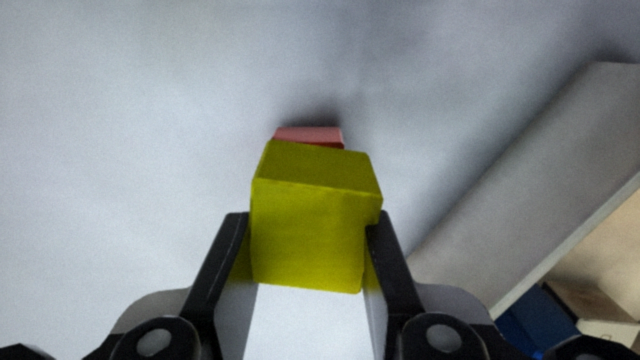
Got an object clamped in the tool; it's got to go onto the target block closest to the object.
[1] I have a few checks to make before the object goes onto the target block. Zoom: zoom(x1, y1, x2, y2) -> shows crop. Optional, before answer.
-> zoom(150, 40, 400, 290)
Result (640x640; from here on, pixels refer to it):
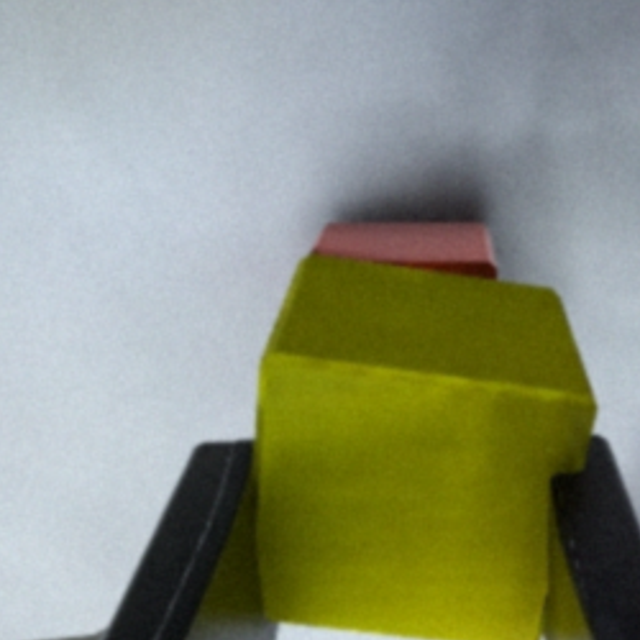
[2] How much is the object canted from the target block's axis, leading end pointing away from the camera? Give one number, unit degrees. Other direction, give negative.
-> -4.8
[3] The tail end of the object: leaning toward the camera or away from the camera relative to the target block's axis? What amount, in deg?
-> 4.8 deg away
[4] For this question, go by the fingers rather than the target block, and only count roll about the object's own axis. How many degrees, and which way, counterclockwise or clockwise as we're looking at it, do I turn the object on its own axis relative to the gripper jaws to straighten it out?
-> 10.0 degrees counterclockwise
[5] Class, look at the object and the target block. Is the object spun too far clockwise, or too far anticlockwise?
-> clockwise
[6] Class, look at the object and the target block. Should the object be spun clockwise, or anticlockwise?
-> anticlockwise
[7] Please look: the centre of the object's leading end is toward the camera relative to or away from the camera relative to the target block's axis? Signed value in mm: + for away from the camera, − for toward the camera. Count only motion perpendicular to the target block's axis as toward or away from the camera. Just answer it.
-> -7
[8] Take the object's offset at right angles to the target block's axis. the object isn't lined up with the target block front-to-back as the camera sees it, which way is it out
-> forward, toward the camera
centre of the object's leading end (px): (415, 384)
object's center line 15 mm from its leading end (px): (412, 448)
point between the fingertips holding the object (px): (405, 510)
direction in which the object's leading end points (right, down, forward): [0.00, -0.43, 0.90]
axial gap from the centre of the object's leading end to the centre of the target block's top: 29 mm
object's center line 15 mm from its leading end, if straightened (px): (411, 438)
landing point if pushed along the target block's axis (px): (420, 310)
